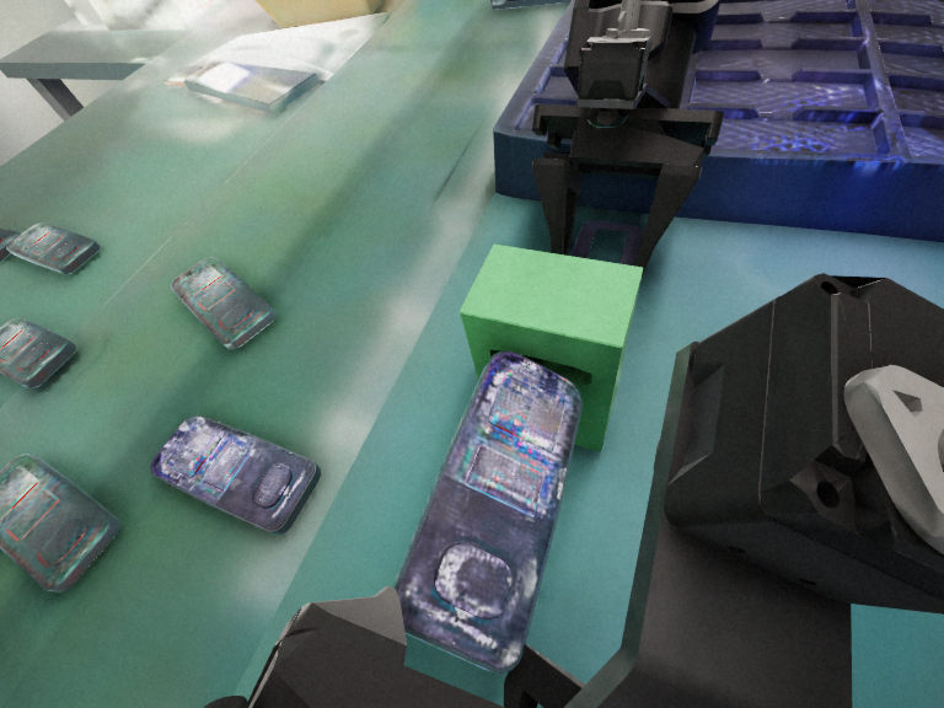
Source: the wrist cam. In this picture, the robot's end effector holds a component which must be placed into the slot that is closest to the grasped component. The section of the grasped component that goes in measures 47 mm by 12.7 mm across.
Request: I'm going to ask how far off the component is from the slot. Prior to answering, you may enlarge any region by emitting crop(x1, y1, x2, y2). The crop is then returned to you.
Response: crop(240, 228, 720, 708)
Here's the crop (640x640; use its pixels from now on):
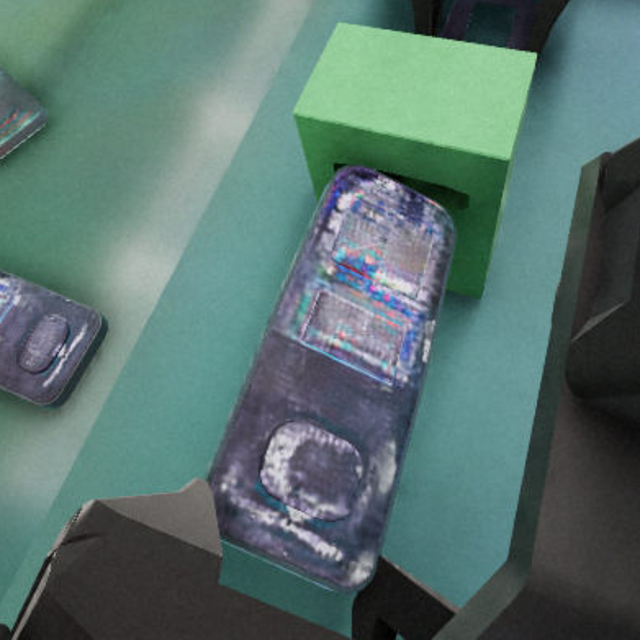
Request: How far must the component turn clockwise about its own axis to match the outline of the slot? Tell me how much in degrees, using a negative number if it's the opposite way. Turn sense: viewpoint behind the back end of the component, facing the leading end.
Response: -25.8
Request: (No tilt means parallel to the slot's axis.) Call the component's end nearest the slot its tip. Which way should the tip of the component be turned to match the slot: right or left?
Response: Right
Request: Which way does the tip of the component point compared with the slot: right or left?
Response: Left
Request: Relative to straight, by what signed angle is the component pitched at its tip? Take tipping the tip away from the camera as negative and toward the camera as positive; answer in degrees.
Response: -6.0°
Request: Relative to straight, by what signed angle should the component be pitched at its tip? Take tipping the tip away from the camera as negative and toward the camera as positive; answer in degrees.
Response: +6.0°
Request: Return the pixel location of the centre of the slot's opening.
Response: (399, 186)
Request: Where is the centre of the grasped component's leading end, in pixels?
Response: (397, 189)
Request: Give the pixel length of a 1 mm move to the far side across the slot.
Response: 1.5
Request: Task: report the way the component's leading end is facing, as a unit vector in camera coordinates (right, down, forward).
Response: [0.33, -0.75, 0.57]
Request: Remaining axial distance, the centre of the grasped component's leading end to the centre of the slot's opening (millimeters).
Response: 2 mm
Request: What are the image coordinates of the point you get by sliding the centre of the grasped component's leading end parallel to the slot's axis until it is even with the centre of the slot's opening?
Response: (399, 185)
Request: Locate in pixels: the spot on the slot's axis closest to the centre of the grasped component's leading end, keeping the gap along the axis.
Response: (397, 189)
